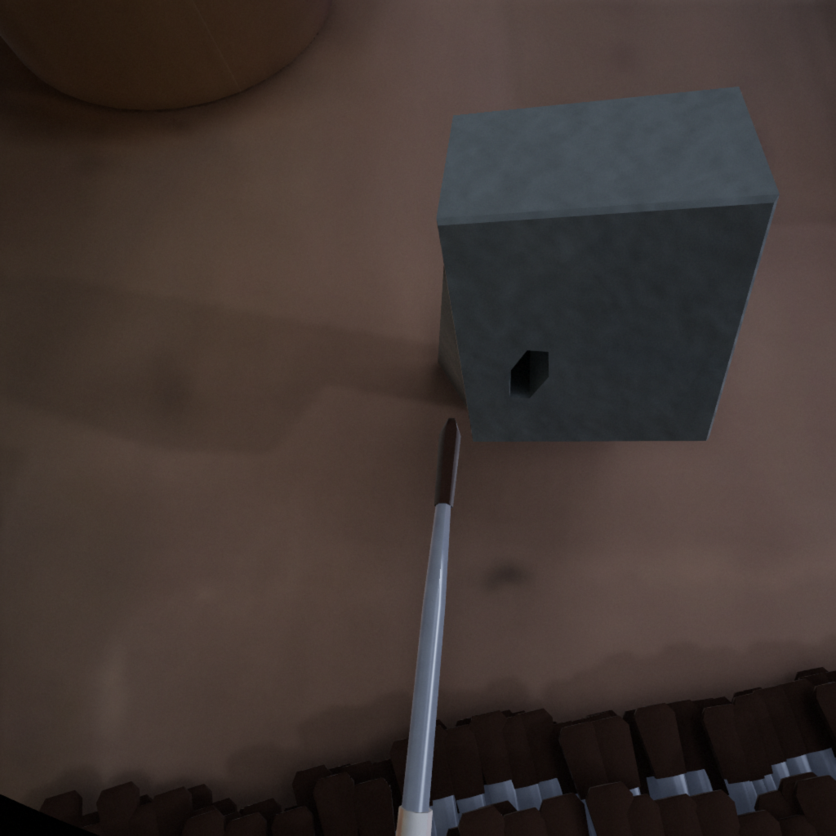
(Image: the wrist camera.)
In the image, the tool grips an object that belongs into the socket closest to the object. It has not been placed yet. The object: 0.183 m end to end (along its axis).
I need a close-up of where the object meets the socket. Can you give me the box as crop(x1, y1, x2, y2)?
crop(130, 170, 630, 670)
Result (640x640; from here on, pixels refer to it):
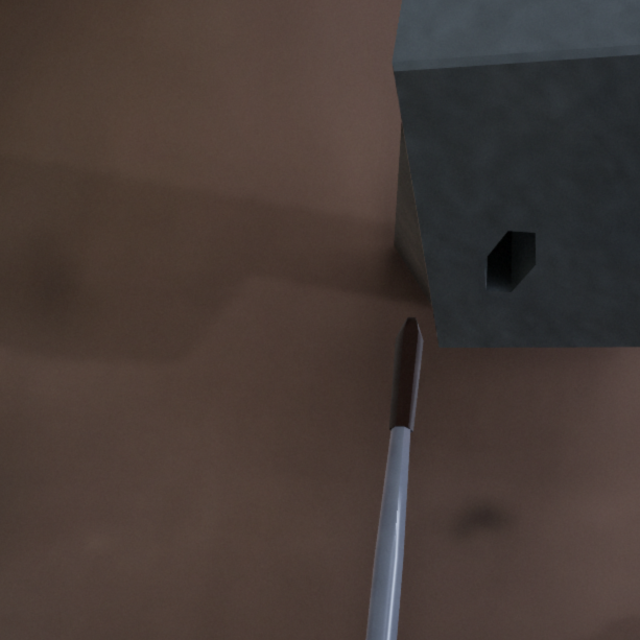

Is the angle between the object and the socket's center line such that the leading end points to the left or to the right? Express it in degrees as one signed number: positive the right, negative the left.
+1

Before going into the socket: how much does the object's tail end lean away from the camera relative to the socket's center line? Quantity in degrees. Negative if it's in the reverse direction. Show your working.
If it were straight, the object would be seen about 52° from end-on
It's seen about 74° from end-on
Its tail end leans 74 - 52 = 22° further from the camera, so its leading end points nearer to the camera
So: +22

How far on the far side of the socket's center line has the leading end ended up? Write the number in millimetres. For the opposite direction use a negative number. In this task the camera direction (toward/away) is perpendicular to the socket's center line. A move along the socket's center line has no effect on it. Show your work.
Leading end at (410, 324), socket at (509, 262)
Gap along the axis ≈ 9.0 mm
Pushed straight in, it lands at (418, 252)
Its miss has a component of 5.2 px nearer to the camera
Scale that way ≈ 6.79 px/mm
Offset = 5.2 / 6.79 = 0.8 mm
So: -0.8
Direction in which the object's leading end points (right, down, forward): [0.10, -0.95, 0.28]
